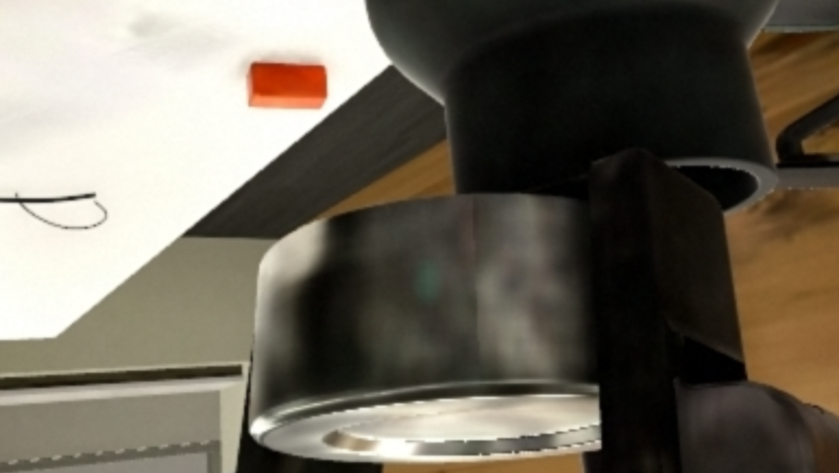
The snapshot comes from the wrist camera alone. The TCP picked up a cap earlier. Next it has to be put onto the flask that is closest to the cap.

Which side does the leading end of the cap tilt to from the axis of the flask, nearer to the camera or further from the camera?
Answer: Further

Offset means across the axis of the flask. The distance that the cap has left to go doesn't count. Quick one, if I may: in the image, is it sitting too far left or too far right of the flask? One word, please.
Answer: left

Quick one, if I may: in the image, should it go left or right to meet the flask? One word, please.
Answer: right

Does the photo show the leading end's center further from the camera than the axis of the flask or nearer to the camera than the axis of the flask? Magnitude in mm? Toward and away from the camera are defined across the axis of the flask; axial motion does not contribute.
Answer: Nearer, 12.6 mm

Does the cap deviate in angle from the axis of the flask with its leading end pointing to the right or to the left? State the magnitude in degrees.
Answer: Right, 4°
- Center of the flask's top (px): (616, 211)
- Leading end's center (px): (470, 269)
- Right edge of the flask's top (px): (777, 188)
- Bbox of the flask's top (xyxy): [458, 158, 779, 250]
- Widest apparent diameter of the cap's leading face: 417 px
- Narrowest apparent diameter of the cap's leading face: 131 px
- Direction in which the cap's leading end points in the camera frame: [-0.05, -0.89, 0.45]
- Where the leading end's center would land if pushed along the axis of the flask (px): (463, 212)
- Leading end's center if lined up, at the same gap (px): (625, 263)
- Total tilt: 8°
